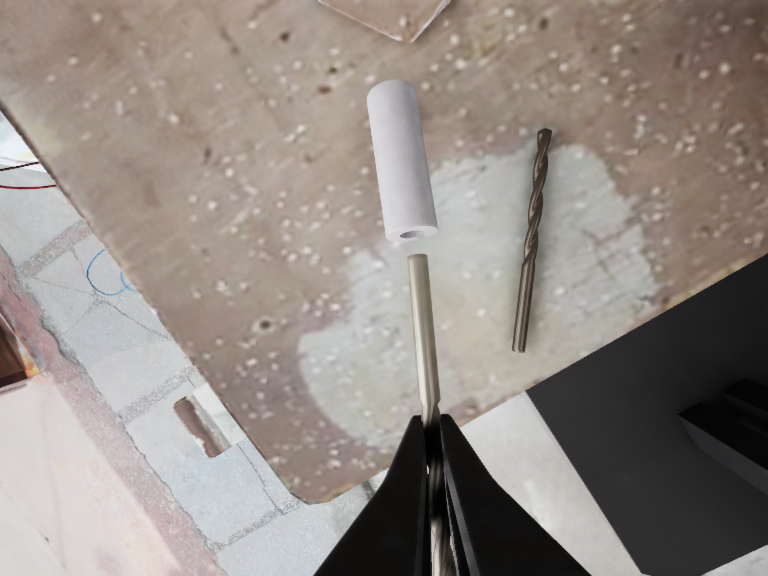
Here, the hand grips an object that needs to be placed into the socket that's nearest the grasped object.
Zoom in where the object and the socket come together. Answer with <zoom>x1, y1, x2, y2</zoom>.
<zoom>340, 210, 490, 360</zoom>
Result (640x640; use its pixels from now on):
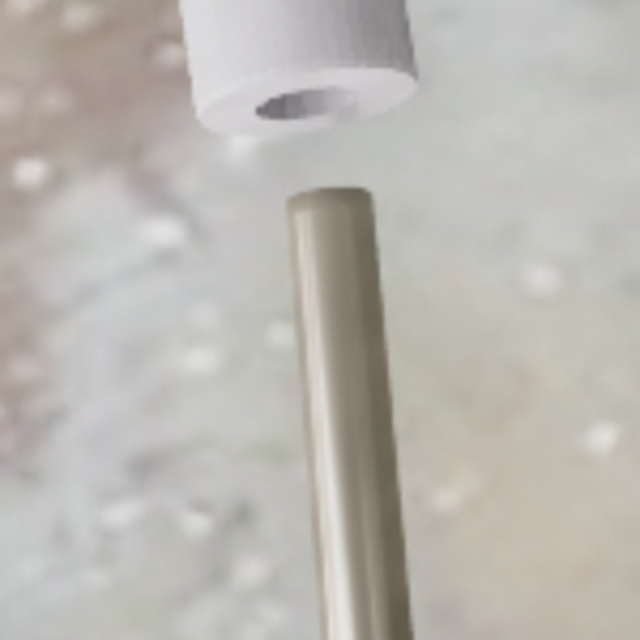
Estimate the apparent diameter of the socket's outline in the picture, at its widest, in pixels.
107 px
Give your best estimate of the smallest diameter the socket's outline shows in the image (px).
28 px
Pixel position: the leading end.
(329, 198)
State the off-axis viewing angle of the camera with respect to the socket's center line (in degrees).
75°
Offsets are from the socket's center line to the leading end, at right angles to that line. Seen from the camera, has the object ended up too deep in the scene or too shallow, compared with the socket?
Too deep
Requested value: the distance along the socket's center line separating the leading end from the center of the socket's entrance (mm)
5.8 mm
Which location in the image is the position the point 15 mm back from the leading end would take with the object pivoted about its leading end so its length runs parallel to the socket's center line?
(361, 409)
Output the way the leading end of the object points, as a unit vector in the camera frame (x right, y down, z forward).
[-0.07, -0.98, 0.17]
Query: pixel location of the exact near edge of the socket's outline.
(305, 89)
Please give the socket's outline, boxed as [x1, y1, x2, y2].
[255, 86, 360, 120]
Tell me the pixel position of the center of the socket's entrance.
(307, 104)
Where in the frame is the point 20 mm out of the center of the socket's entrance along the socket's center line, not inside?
(351, 394)
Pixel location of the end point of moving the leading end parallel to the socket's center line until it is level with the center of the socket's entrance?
(316, 118)
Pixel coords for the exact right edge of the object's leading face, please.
(373, 193)
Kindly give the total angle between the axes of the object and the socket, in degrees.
4°
